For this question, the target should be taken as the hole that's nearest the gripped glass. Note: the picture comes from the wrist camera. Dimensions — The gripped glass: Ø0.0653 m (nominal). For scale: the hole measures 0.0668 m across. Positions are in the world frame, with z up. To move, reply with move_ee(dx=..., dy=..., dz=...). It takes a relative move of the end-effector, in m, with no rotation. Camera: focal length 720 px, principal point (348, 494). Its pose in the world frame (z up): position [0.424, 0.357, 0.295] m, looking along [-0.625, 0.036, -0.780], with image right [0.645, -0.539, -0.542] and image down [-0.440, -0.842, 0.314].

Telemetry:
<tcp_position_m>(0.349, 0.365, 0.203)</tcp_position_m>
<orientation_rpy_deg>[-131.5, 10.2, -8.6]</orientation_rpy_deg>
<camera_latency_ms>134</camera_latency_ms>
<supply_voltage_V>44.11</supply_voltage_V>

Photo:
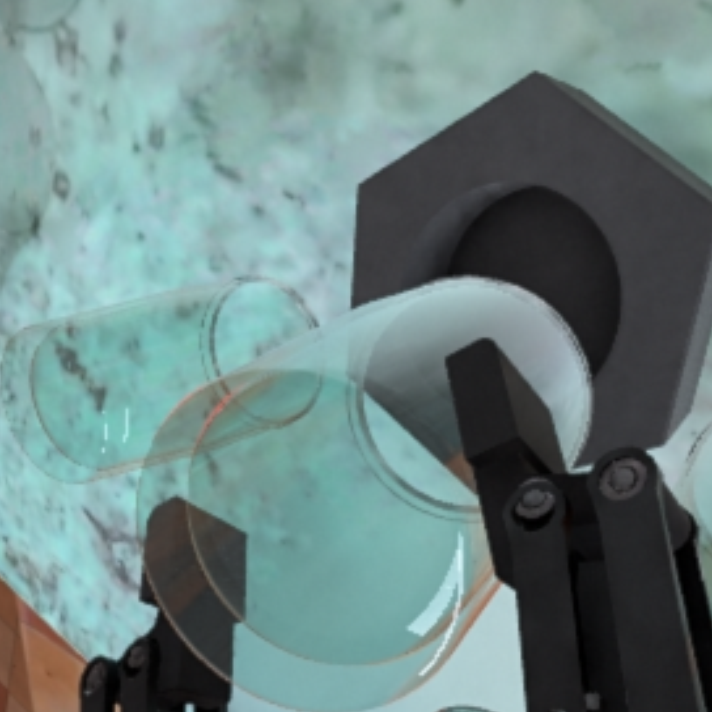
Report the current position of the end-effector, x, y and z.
(0.349, 0.365, 0.203)
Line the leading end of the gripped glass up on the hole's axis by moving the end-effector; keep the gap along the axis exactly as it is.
move_ee(dx=0.012, dy=0.018, dz=0.000)
